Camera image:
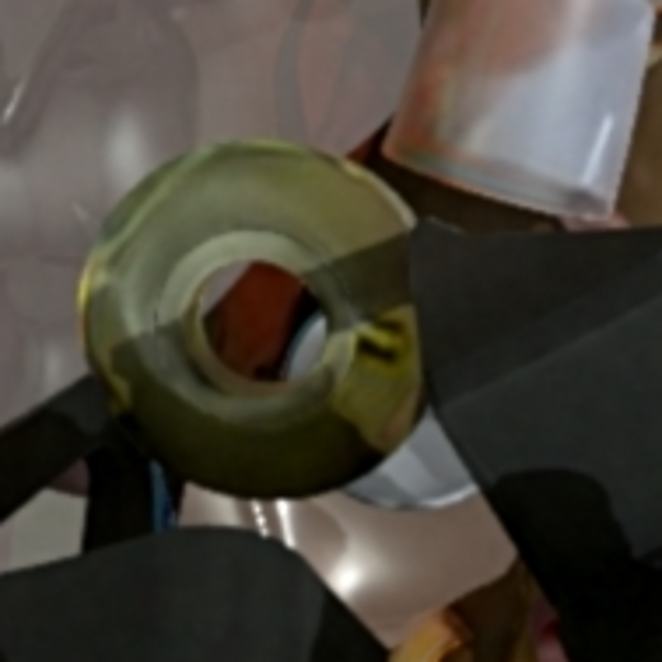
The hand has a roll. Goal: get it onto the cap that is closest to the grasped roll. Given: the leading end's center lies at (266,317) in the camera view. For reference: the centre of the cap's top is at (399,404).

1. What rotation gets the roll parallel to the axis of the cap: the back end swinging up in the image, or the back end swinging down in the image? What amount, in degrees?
down, 4°
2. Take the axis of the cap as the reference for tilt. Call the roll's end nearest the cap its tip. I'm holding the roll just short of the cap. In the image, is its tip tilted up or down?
Down
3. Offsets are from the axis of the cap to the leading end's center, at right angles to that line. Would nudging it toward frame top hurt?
Yes
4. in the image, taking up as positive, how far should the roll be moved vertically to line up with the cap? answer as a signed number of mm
-17.4 mm
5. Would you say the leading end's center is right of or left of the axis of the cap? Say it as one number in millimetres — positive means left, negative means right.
+20.4
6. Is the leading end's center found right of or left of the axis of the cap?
left
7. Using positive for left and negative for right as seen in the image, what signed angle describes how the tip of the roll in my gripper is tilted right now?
7°
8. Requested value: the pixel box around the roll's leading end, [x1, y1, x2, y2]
[103, 140, 447, 480]
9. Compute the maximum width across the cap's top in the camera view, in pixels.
248 px
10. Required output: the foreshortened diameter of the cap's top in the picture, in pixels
223 px
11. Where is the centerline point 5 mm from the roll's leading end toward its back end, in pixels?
(259,324)
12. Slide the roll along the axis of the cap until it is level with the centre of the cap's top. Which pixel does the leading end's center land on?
(288,300)
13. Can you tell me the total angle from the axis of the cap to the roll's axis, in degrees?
8°
